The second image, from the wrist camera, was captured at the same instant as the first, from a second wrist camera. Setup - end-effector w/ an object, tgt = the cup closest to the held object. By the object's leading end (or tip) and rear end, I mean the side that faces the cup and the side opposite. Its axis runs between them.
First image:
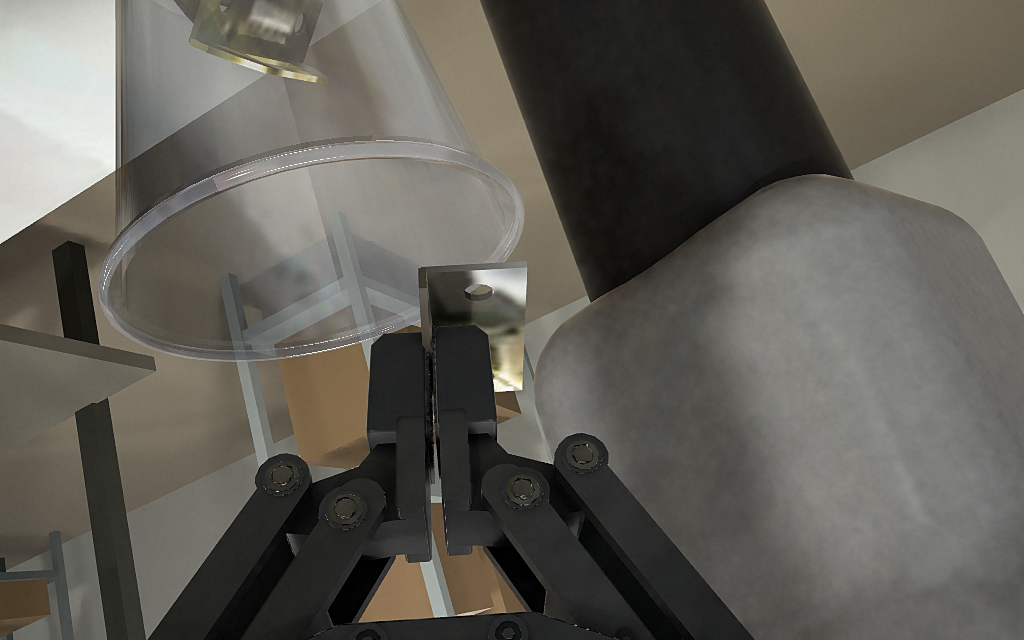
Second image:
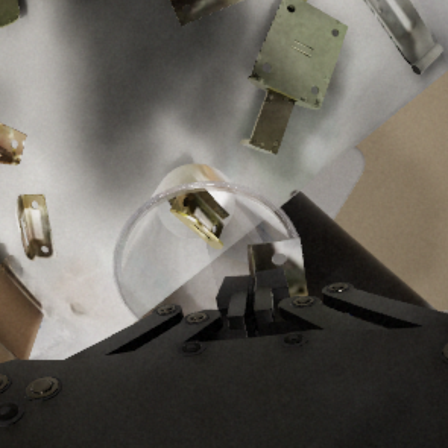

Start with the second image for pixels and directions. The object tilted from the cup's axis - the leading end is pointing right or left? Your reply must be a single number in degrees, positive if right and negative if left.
12

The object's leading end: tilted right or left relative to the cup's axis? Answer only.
right

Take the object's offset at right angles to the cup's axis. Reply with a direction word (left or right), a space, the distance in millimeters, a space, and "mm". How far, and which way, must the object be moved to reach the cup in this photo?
left 21 mm

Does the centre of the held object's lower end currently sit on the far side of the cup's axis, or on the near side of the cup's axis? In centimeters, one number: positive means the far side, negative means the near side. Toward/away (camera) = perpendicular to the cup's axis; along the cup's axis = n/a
0.7

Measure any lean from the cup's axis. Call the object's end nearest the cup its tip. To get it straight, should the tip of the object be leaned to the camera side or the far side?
Lean it 12° to the camera side.

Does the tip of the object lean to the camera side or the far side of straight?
It leans to the far side, by 12°.

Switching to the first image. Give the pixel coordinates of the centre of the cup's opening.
[325, 273]

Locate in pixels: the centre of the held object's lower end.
[475, 332]

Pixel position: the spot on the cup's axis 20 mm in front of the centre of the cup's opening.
[353, 382]

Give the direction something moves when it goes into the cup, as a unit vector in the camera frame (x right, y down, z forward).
[-0.29, -0.89, 0.34]

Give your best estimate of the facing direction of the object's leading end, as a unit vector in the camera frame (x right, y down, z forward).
[-0.07, -0.84, 0.53]

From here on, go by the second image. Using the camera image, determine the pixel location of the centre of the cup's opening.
[210, 276]

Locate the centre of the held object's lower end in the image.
[282, 295]

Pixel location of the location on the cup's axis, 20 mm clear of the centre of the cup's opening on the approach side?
[218, 311]

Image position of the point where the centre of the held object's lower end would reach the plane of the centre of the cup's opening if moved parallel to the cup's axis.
[269, 271]

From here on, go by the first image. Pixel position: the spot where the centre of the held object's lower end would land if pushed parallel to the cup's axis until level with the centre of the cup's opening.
[450, 252]
